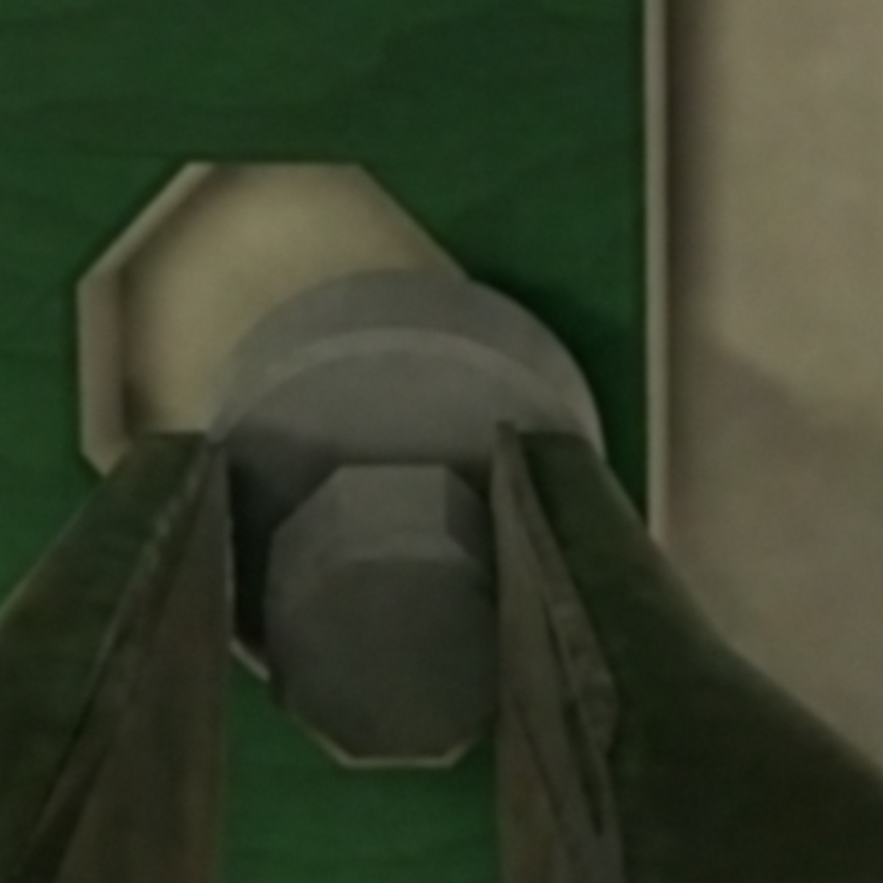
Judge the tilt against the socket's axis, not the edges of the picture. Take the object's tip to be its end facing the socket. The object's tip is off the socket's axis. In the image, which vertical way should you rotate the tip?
Down
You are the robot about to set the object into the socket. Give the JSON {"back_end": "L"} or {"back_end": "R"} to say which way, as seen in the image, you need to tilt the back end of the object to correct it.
{"back_end": "L"}
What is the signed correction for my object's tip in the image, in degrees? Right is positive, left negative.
14°
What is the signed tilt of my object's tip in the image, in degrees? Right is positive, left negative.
-14°
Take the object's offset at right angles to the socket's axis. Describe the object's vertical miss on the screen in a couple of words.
Too far down
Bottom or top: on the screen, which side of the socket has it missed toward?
bottom
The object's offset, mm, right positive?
10.5 mm
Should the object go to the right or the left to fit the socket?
It should go to the left.
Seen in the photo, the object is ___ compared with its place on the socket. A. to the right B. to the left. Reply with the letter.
A
